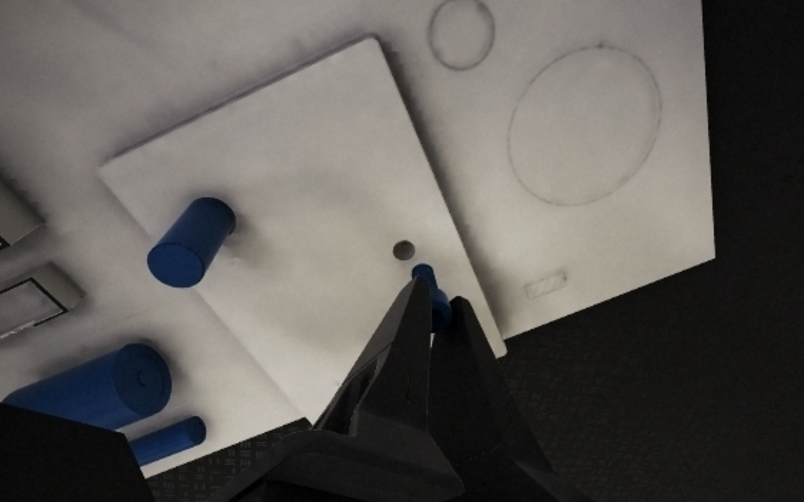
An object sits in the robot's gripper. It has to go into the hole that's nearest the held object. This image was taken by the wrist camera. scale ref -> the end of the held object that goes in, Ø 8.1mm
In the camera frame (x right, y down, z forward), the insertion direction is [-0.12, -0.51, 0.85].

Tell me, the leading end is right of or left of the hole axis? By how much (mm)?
5.3 mm right

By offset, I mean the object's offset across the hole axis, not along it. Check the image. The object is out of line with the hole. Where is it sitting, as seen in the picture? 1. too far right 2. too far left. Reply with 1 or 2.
1

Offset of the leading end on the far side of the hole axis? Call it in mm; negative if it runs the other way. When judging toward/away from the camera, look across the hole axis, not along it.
-1.7

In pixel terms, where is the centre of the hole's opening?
[404, 250]

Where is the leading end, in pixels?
[422, 272]

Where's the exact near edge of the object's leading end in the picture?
[420, 262]

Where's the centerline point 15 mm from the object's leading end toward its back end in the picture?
[427, 294]

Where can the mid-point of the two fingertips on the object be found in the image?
[431, 294]

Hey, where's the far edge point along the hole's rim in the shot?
[406, 260]

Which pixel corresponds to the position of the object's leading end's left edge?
[411, 274]

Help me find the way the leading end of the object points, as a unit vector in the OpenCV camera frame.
[-0.12, -0.49, 0.86]

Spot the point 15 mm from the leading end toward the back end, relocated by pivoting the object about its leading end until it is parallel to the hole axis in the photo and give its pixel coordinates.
[427, 295]

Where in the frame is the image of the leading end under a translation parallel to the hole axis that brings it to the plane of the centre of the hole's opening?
[416, 244]
